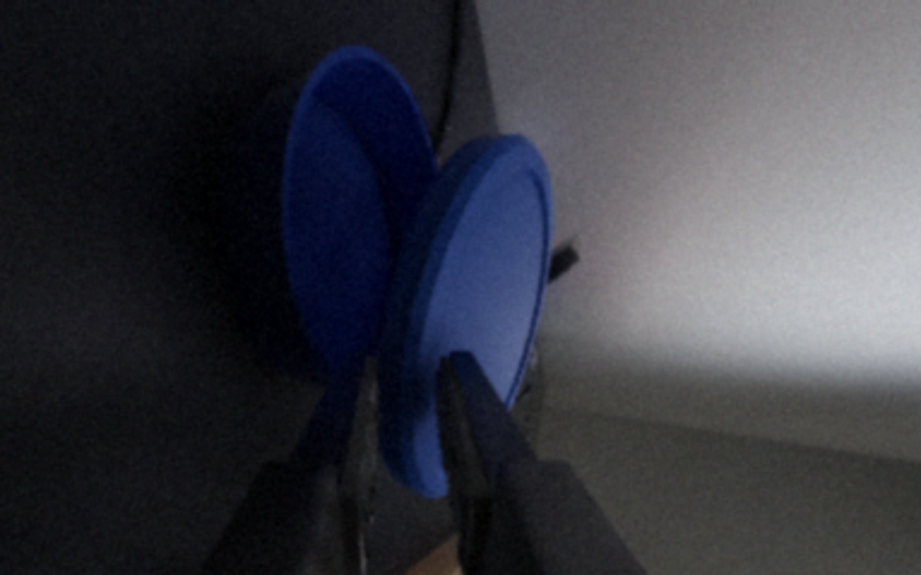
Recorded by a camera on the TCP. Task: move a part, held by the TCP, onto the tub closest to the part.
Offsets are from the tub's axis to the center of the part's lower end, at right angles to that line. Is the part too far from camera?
Yes

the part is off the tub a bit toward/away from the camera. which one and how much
away, 5.2 mm

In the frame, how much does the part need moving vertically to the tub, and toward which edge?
21.7 mm, toward the top edge

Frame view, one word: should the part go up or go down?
up

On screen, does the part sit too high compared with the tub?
No

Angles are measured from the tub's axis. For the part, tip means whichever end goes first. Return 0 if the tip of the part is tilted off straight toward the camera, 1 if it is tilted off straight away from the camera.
1

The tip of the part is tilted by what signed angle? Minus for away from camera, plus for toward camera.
-7°

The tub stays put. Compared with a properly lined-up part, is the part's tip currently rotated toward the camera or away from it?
The tip is rotated 7° away from the camera.

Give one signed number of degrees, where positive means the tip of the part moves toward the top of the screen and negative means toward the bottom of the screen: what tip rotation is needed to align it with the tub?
-7
